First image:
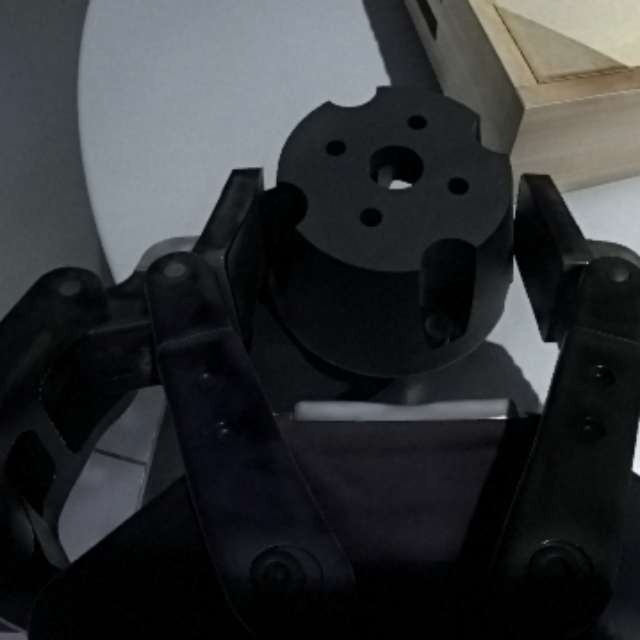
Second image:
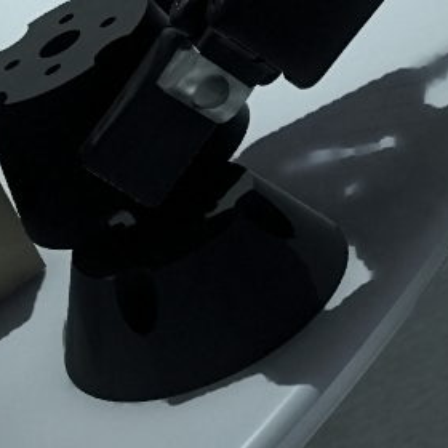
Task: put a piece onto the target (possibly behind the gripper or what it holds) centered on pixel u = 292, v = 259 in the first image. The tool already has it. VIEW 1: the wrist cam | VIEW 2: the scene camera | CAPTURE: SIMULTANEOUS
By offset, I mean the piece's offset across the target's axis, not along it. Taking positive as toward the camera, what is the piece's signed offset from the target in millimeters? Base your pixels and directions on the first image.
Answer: +5.8 mm

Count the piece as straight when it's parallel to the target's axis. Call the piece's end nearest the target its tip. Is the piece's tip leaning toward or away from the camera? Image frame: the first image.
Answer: It's leaning toward the camera.

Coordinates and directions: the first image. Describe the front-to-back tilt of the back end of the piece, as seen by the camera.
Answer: Leaning away from the camera

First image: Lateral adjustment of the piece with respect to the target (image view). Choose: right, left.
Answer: Left

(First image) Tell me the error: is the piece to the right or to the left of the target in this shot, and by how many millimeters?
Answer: To the right, 25.1 millimeters
